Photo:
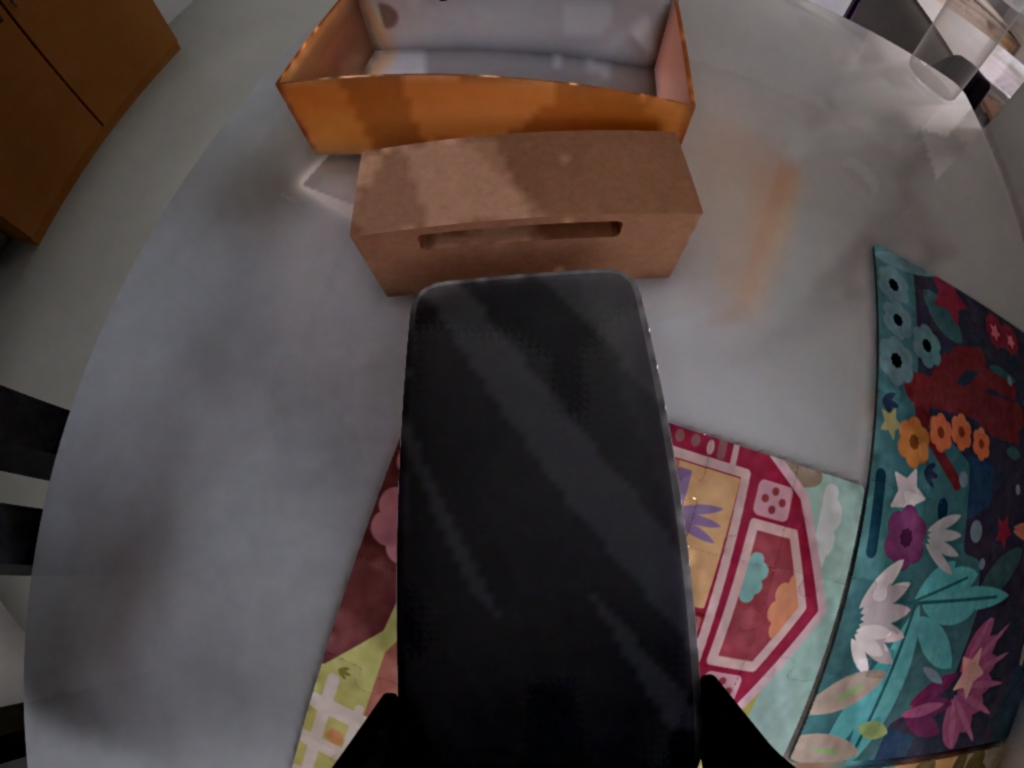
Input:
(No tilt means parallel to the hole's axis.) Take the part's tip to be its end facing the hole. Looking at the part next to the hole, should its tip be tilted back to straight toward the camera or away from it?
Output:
Its tip should be tilted back toward the camera.
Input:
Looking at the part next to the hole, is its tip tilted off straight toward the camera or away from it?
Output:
Its tip is tilted off away from the camera.
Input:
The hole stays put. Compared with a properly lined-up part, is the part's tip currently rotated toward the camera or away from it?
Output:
The tip is rotated 11° away from the camera.
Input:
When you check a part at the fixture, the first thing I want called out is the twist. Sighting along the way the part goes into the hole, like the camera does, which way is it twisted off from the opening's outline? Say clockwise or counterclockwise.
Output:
counterclockwise
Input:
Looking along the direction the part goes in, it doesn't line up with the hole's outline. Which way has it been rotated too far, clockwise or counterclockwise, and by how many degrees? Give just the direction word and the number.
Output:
counterclockwise 2
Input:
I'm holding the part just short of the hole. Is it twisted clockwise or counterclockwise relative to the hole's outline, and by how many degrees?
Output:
Counterclockwise, 2 degrees.
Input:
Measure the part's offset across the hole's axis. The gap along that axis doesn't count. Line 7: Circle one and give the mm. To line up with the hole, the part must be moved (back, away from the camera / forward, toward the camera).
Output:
Back, away from the camera, 6 mm
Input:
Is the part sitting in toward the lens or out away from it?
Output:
in
